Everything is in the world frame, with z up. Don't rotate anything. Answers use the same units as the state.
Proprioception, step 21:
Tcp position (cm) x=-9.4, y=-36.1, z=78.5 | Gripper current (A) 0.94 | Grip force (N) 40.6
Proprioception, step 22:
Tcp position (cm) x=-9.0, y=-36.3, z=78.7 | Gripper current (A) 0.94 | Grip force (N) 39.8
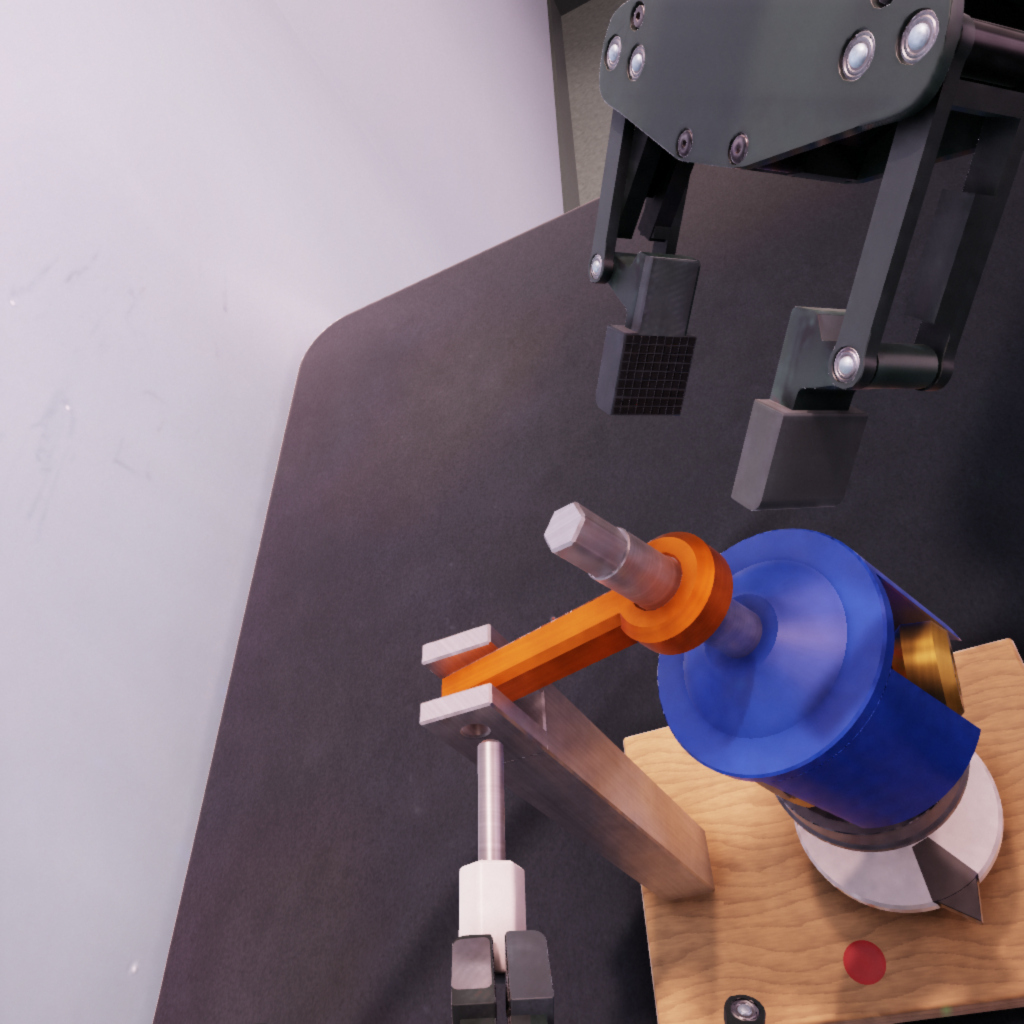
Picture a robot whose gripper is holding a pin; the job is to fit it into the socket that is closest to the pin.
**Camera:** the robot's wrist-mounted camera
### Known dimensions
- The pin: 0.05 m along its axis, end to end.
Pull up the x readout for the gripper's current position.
-9.0
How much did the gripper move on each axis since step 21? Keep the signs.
x=0.4, y=-0.2, z=0.2
